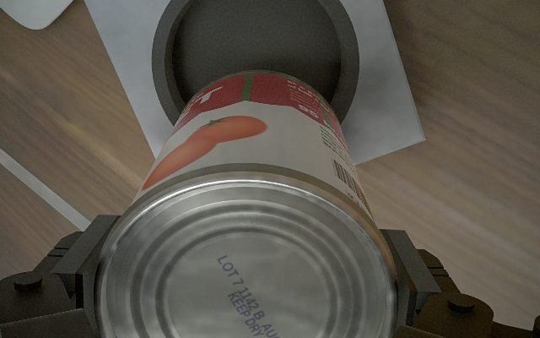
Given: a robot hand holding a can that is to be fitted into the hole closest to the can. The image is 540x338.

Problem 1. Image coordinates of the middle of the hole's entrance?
(255, 69)

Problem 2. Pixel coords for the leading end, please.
(258, 156)

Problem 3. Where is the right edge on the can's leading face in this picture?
(345, 156)

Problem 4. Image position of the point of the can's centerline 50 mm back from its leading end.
(254, 213)

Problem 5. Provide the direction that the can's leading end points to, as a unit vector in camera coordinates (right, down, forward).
[0.01, -0.36, 0.93]

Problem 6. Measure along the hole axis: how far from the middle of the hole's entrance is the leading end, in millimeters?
Can't tell exactly from nearly end-on: about 0 to 22 mm. A side view would help.

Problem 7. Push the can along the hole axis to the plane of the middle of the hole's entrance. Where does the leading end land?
(258, 152)

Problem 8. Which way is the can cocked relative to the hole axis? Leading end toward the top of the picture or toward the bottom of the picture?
up

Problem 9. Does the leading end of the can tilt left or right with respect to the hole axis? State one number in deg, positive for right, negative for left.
0

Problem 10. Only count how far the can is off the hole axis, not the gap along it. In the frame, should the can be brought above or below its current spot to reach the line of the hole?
Above

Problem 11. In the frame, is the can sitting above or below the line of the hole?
Below
